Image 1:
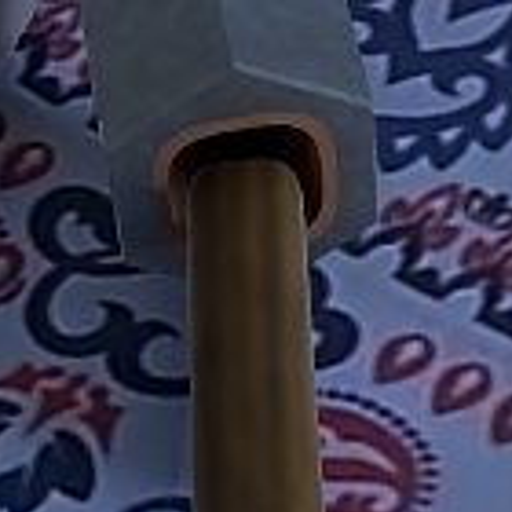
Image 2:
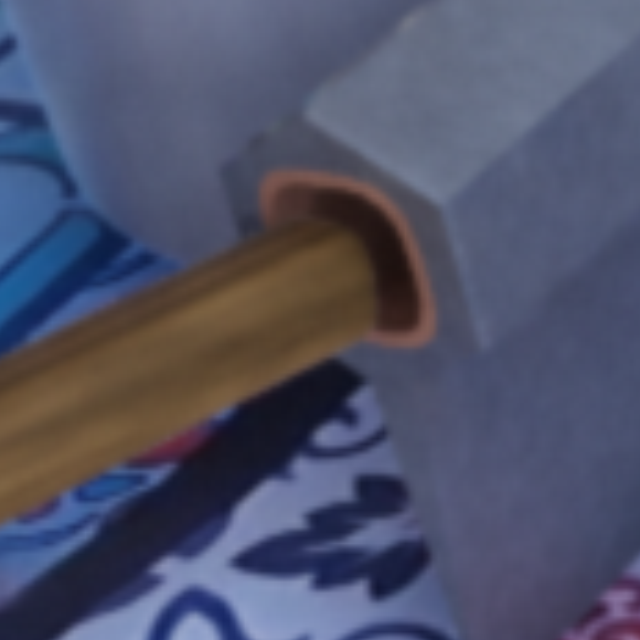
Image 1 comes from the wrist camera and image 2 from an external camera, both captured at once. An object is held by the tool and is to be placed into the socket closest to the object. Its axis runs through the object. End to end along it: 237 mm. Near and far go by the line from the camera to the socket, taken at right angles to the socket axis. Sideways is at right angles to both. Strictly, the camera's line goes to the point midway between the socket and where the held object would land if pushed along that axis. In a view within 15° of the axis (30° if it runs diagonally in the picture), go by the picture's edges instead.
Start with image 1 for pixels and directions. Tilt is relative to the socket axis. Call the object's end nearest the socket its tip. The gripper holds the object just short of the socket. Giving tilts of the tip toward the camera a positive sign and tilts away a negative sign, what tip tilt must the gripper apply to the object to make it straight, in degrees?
+10°
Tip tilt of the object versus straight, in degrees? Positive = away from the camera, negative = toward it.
+10°
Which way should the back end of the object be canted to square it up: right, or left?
It should be canted right.
